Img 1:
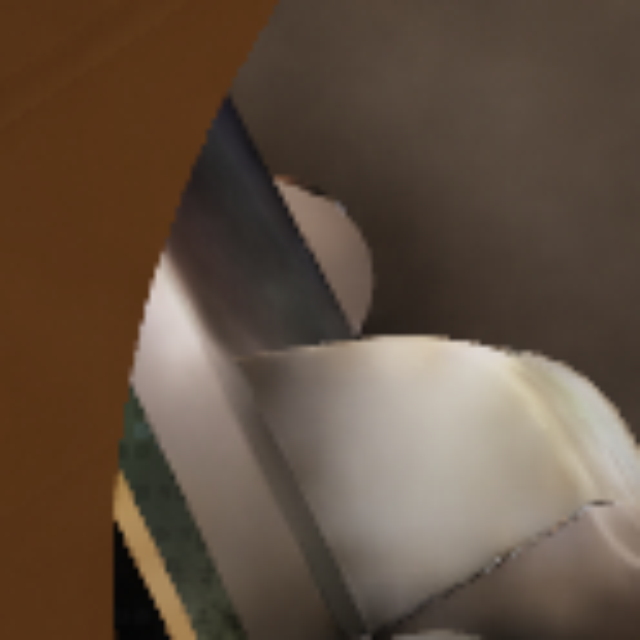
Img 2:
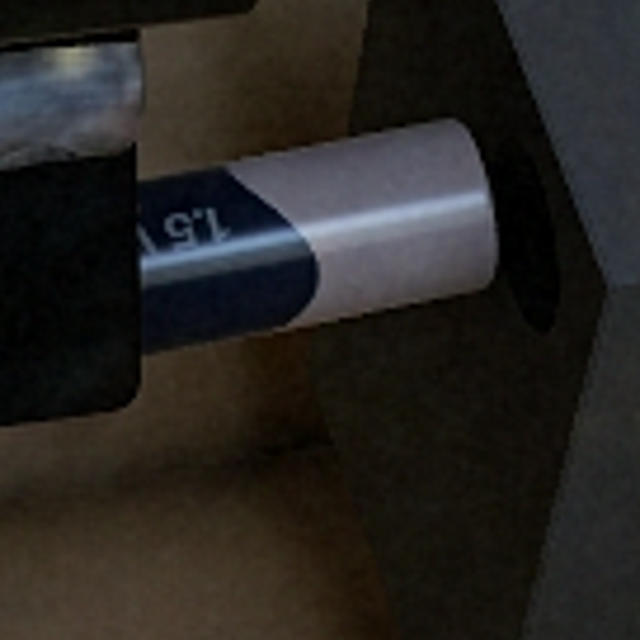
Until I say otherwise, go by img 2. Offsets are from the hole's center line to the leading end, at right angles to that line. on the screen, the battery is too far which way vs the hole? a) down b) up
b
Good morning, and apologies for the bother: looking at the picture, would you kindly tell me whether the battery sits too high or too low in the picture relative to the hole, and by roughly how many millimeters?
Too high, by 3.4 mm
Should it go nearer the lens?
Yes
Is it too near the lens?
No
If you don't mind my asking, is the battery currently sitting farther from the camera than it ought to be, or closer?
farther
